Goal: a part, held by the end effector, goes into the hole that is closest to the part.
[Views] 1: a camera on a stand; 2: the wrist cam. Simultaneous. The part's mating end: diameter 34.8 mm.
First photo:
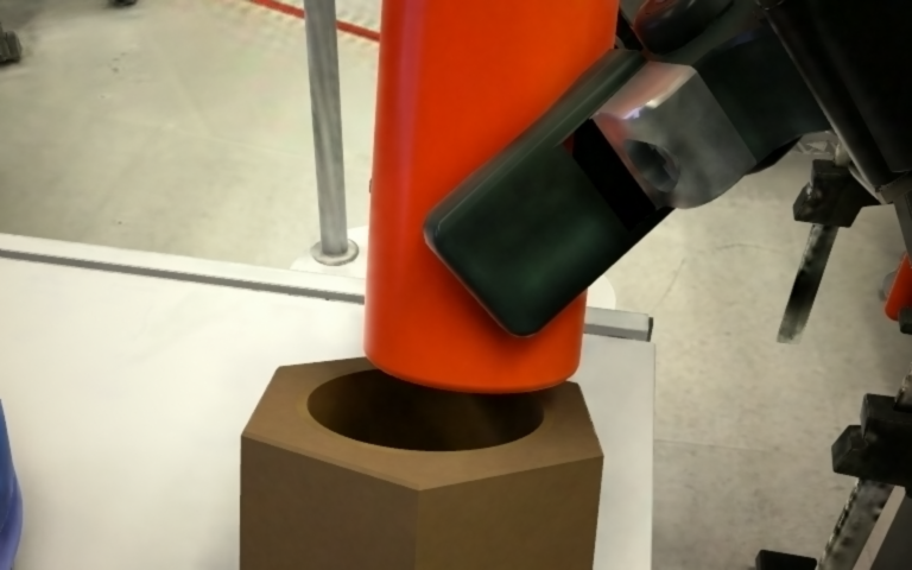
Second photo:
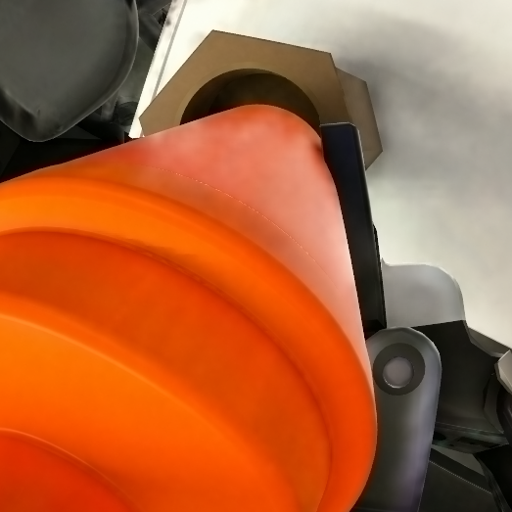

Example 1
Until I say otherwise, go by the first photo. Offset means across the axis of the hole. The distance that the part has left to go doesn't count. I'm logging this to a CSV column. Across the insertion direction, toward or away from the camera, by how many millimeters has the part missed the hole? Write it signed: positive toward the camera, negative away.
-4.6
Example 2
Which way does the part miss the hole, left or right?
right
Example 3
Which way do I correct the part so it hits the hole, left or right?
left
